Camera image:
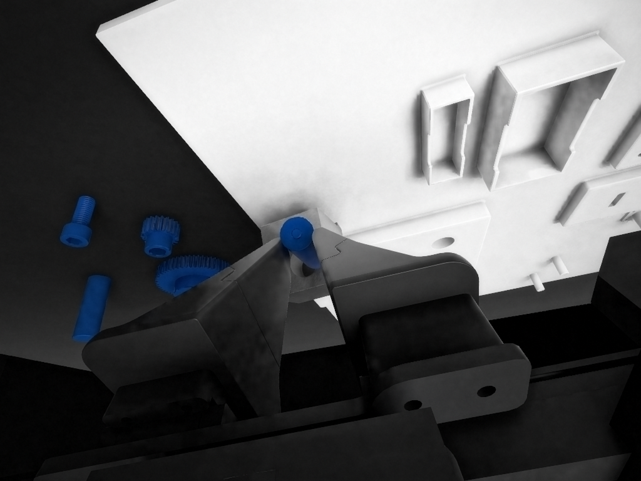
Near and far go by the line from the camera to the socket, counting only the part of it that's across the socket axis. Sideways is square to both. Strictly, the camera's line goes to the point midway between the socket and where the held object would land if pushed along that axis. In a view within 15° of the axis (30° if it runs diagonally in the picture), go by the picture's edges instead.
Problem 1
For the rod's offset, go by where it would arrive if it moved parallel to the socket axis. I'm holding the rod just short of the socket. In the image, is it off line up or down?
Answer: up
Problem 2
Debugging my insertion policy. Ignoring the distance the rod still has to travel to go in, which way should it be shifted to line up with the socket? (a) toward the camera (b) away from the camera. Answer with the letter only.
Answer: b
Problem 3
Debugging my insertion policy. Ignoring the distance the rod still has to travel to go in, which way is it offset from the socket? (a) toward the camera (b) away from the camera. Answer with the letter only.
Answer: a
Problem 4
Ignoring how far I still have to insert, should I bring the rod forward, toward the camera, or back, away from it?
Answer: I should bring it back.
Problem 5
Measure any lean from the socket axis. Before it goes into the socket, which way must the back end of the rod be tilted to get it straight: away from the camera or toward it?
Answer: The back end must be tilted 11.1° away from the camera.
